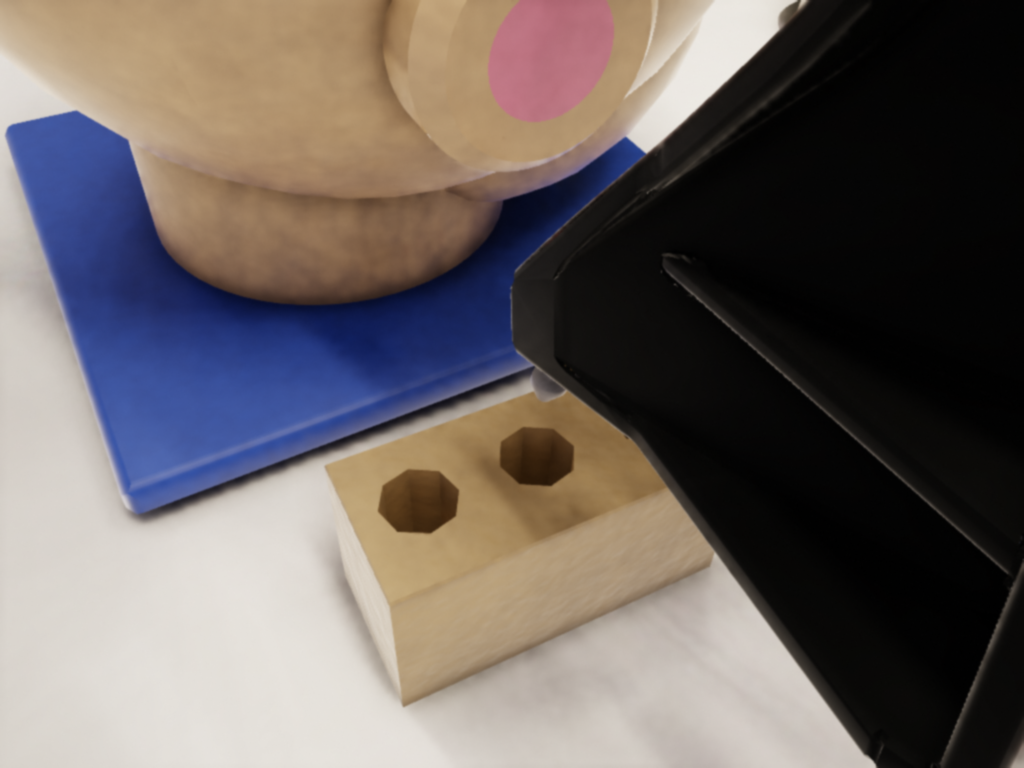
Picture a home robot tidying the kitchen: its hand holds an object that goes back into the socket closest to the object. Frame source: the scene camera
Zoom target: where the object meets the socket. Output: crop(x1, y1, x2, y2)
crop(460, 380, 680, 600)
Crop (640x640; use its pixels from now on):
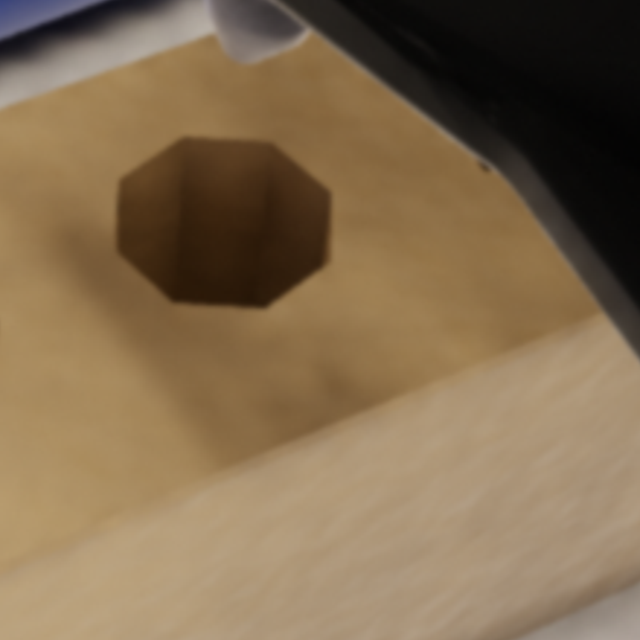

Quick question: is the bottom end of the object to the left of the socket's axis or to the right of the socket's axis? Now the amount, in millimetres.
0.3 mm right

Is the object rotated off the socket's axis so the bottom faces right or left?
left

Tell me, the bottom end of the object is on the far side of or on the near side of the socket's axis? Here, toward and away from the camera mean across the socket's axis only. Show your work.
Bottom at (241, 49), socket at (223, 220)
Gap along the axis ≈ 19.1 mm
Pushed straight in, it lands at (225, 267)
Its miss has a component of 47.2 px to the near side
Scale that way ≈ 12.93 px/mm
Offset = 47.2 / 12.93 = 3.7 mm
So: near side
